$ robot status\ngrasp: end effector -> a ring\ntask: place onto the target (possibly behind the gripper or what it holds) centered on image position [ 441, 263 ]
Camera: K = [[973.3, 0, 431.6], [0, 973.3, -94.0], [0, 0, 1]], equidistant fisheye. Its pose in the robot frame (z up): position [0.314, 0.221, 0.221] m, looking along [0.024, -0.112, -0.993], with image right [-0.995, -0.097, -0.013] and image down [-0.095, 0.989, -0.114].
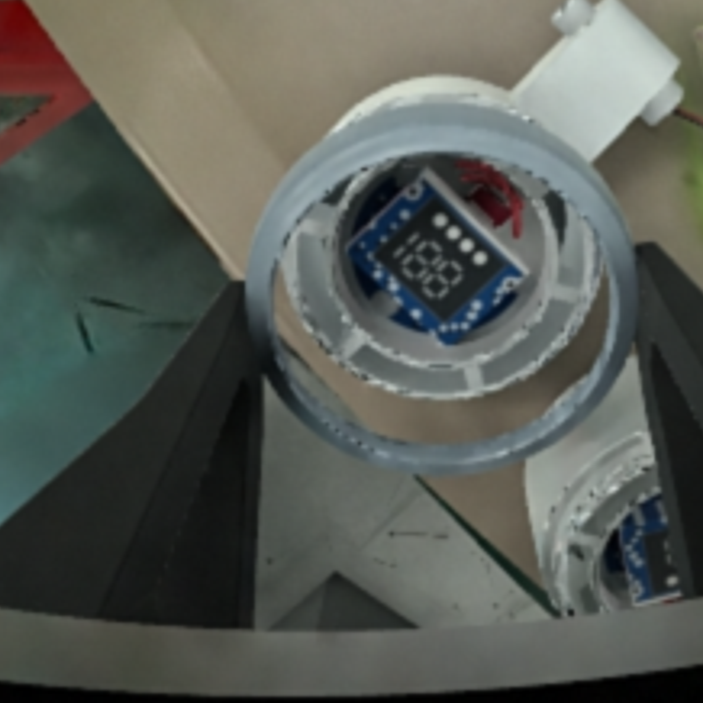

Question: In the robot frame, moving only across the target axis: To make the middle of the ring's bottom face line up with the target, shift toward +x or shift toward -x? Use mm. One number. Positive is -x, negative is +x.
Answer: 0
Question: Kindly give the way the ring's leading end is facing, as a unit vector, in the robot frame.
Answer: [0.02, -0.10, -0.99]
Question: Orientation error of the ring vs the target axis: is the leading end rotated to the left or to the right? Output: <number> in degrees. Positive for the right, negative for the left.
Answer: 0
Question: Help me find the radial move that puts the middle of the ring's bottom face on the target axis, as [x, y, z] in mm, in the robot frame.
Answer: [0.2, -0.3, 0.0]
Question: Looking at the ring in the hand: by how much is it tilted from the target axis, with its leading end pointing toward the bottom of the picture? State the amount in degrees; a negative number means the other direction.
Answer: -6
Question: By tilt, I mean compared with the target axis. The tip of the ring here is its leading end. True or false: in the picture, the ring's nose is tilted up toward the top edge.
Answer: True
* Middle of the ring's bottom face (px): (442, 289)
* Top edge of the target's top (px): (441, 112)
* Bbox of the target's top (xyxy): [290, 113, 592, 400]
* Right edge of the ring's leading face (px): (634, 283)
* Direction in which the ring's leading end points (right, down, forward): [0.00, 0.01, 1.00]
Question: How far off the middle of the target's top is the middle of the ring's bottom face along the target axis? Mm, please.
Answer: Unclear when looking along the axis: about 2 to 20 mm. A side view would settle it.
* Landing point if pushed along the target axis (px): (442, 264)
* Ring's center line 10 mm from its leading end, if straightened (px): (442, 307)
